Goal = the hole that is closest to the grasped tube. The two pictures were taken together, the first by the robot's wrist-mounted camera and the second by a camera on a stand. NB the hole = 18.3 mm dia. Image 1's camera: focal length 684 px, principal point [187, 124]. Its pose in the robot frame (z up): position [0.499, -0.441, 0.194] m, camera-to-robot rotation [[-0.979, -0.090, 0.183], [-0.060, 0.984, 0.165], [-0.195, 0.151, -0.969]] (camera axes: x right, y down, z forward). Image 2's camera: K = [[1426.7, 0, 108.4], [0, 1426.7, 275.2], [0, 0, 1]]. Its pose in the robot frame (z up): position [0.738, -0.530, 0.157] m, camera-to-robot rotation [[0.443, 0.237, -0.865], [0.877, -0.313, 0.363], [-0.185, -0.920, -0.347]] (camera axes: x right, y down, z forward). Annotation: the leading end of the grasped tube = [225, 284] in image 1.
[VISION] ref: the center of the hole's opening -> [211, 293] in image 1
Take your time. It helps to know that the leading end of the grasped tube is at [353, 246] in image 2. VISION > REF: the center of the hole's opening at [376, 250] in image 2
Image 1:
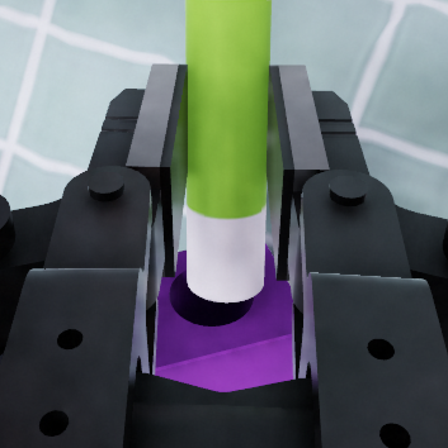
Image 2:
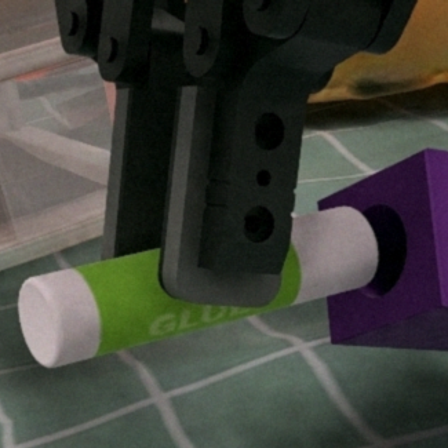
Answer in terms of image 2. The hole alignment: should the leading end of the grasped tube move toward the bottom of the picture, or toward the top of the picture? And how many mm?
down, 0.5 mm
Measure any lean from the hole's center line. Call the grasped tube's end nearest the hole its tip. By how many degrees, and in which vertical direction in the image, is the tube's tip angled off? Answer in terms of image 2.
16° up
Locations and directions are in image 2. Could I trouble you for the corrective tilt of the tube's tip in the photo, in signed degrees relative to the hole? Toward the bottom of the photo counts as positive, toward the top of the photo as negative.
+16°
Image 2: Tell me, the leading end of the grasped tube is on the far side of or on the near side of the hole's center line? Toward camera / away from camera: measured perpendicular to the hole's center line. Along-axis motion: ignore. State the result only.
far side
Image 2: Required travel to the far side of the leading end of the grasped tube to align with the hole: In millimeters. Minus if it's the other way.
-3.0
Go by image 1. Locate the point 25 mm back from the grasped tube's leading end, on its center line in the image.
[226, 174]
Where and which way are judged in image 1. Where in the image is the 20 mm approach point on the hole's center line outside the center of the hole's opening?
[211, 222]
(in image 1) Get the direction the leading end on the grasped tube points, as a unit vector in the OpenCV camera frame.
[0.01, 0.96, 0.28]
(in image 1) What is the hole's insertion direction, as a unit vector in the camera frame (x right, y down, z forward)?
[0.02, 0.85, 0.53]
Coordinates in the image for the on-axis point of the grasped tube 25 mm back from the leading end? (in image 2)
[248, 271]
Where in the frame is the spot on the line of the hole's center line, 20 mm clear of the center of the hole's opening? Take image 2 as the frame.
[293, 242]
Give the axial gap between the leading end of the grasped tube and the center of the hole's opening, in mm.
3.3 mm
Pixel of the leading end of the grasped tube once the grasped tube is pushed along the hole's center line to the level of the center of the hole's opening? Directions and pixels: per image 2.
[367, 247]
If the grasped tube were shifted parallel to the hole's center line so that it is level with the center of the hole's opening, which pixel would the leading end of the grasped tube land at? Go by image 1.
[225, 295]
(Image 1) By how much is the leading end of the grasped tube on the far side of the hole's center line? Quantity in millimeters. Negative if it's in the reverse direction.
-0.5
